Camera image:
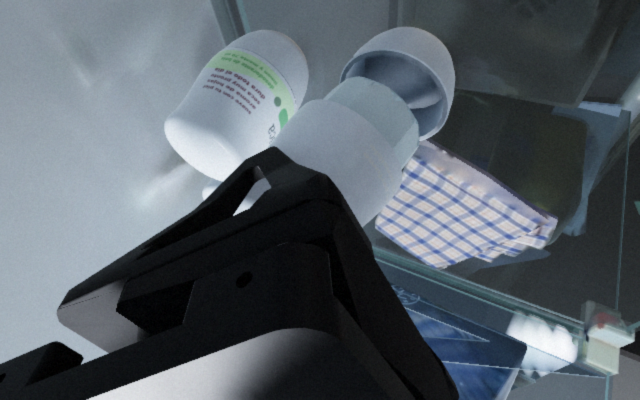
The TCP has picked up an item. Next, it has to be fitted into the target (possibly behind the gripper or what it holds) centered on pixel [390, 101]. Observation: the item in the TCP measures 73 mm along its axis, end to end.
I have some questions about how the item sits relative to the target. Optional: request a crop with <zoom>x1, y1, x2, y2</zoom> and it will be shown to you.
<zoom>290, 20, 490, 220</zoom>
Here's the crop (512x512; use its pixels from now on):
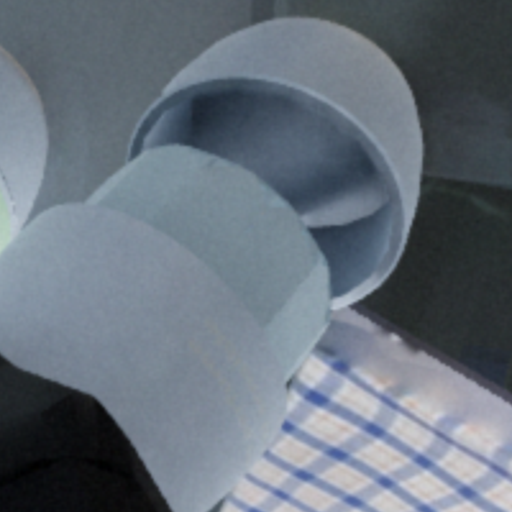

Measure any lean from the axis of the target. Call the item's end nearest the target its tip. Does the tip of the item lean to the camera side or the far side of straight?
It leans to the camera side, by 7°.

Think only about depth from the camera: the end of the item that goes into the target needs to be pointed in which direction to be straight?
Away from the camera

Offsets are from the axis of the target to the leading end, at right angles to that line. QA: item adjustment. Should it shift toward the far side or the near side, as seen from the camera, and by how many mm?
Near side, 1.9 mm

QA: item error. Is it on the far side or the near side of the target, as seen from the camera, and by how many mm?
Far side, 1.9 mm

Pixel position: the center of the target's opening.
(258, 207)

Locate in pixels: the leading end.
(219, 256)

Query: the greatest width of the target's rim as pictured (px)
264

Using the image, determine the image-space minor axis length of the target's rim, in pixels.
201

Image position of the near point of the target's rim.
(314, 107)

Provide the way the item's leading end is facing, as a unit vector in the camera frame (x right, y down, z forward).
[0.62, -0.71, 0.34]

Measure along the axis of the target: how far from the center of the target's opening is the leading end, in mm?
13.0 mm

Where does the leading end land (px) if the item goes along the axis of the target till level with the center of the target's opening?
(245, 209)
